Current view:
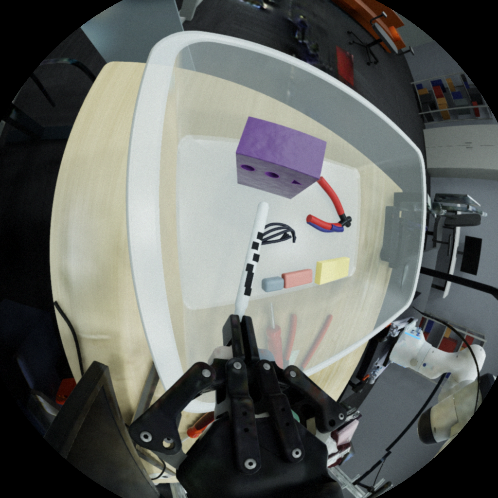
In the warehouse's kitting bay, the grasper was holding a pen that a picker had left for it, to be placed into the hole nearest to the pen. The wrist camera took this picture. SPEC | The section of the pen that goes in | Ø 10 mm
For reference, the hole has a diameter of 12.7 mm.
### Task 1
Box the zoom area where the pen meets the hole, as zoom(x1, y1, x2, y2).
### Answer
zoom(210, 140, 310, 240)
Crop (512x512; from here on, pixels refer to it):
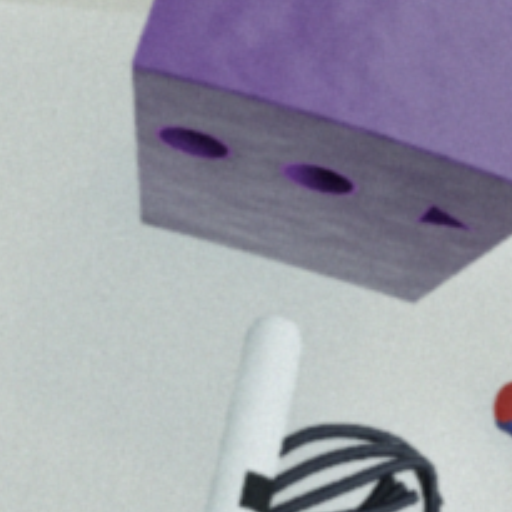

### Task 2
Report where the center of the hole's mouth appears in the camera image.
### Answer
(319, 179)

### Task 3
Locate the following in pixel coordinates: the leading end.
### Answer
(276, 327)

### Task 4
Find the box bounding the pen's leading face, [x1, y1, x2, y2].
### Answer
[250, 313, 301, 340]

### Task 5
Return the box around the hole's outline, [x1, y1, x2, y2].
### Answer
[284, 164, 353, 193]

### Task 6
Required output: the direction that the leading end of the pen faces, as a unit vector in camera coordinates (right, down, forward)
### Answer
[0.22, -0.94, 0.26]

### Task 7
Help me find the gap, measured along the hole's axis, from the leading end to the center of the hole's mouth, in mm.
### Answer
29.1 mm

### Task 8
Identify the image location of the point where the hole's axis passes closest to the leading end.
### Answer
(276, 330)

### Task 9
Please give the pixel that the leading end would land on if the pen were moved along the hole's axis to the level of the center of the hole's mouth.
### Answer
(319, 174)

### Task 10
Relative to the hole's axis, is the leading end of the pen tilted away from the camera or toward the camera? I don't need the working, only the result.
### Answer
away

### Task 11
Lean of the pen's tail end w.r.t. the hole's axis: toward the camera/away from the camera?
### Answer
toward

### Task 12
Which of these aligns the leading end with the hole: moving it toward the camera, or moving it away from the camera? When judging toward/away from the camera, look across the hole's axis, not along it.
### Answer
away

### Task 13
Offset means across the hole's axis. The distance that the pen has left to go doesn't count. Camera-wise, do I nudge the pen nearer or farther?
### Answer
farther

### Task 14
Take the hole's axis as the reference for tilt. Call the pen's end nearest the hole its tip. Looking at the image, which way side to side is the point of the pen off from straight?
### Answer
Left
